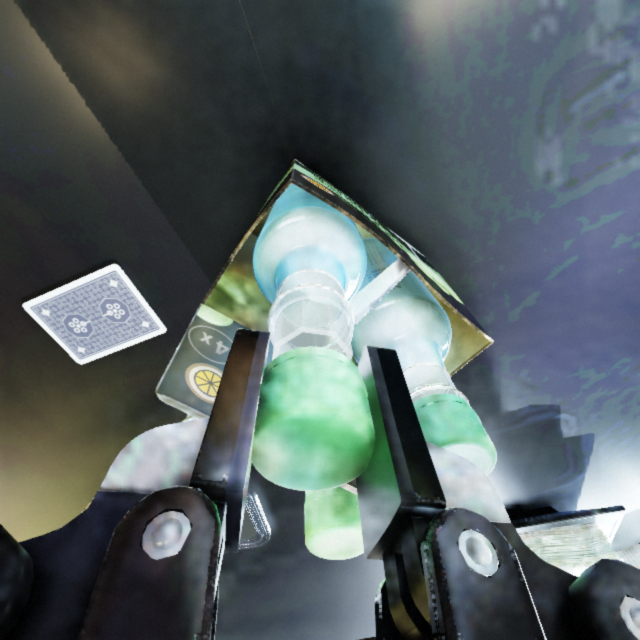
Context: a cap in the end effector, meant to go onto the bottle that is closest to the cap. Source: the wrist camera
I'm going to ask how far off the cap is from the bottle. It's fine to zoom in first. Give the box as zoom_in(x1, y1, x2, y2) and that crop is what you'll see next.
zoom_in(210, 280, 420, 490)
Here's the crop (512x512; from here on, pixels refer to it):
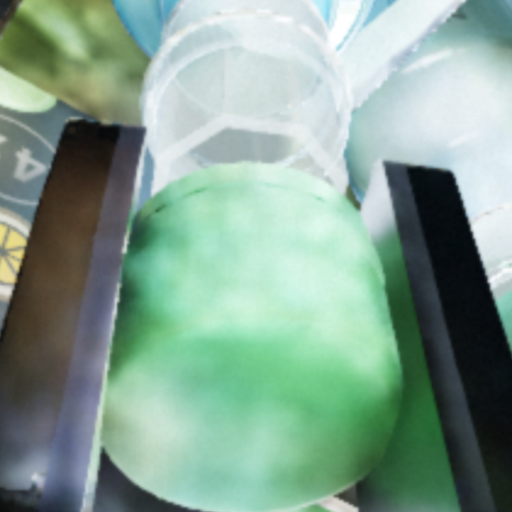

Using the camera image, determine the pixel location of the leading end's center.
(247, 264)

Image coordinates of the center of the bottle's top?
(247, 199)

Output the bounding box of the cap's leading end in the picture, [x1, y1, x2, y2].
[119, 161, 372, 353]

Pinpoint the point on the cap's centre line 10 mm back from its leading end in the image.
(248, 342)

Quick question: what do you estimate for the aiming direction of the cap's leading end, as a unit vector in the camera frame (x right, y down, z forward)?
[-0.03, -0.50, 0.86]

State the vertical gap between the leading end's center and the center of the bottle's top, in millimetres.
4.9

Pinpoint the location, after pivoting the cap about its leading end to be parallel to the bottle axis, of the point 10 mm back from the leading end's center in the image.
(247, 342)

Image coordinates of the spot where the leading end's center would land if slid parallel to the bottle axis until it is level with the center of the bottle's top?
(246, 232)

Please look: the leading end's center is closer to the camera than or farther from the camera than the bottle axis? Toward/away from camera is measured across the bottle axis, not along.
Farther
